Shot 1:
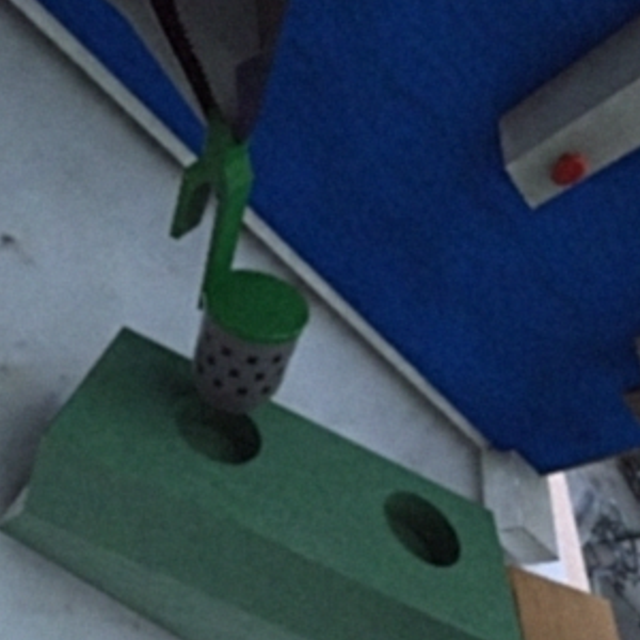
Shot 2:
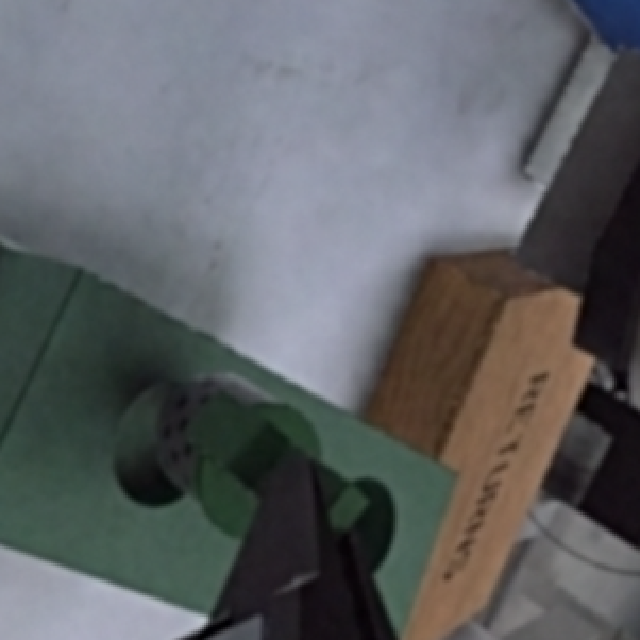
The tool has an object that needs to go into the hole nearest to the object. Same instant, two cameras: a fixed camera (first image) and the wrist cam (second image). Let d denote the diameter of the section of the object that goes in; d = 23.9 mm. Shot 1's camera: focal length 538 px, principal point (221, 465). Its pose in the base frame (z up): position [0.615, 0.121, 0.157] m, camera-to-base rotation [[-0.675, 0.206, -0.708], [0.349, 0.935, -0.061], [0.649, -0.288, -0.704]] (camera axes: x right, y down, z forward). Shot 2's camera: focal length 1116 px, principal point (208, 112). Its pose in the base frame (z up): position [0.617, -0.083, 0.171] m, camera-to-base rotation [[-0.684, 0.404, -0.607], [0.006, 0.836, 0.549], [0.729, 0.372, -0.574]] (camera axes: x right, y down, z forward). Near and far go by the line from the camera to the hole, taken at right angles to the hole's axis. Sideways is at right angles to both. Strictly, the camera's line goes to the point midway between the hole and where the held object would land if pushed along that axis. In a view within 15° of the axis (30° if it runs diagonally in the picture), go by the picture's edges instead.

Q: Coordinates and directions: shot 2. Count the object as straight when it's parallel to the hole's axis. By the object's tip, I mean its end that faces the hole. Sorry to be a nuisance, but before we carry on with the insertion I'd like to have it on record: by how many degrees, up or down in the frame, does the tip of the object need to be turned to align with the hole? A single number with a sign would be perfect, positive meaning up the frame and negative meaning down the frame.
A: -8°
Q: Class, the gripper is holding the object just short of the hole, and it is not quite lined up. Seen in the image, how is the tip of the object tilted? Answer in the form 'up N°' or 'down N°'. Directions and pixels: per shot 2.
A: up 8°
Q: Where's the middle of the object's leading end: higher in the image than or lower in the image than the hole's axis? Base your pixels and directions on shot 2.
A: higher
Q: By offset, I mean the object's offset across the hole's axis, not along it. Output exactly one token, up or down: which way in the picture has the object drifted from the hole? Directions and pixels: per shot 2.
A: up
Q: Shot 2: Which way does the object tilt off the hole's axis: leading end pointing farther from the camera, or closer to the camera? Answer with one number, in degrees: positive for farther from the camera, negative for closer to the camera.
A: 11
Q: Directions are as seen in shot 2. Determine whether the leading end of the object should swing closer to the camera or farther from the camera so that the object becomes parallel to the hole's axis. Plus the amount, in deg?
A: closer, 11 degrees
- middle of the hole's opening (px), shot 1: (218, 427)
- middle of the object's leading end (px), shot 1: (232, 386)
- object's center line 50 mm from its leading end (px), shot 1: (286, 205)
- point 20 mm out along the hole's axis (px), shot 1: (250, 373)
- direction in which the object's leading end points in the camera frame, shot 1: [-0.19, 0.60, 0.78]
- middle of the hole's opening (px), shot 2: (166, 444)
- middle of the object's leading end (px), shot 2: (201, 423)
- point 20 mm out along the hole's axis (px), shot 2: (225, 471)
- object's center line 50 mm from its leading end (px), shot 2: (326, 521)
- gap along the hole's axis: 10 mm
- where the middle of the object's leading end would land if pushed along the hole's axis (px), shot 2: (172, 412)
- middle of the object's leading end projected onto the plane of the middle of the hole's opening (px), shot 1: (218, 411)
